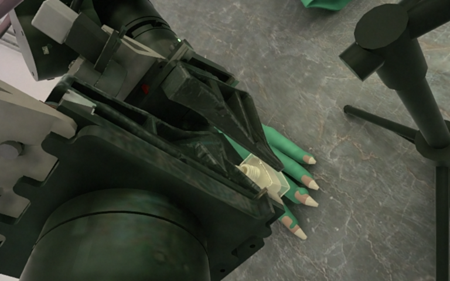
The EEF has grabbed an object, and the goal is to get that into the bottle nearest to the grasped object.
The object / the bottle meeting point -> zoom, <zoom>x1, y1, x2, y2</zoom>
<zoom>190, 140, 290, 240</zoom>
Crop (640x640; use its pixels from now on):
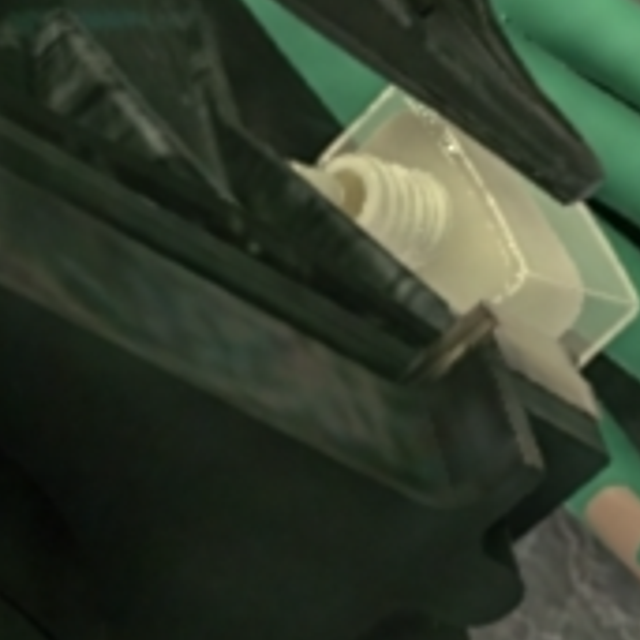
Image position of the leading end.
[338, 195]
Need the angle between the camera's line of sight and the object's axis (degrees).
42
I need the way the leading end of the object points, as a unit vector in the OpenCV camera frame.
[0.67, 0.30, 0.68]
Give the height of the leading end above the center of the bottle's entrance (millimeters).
1.3
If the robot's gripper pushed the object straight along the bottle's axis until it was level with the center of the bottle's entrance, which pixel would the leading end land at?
[344, 198]
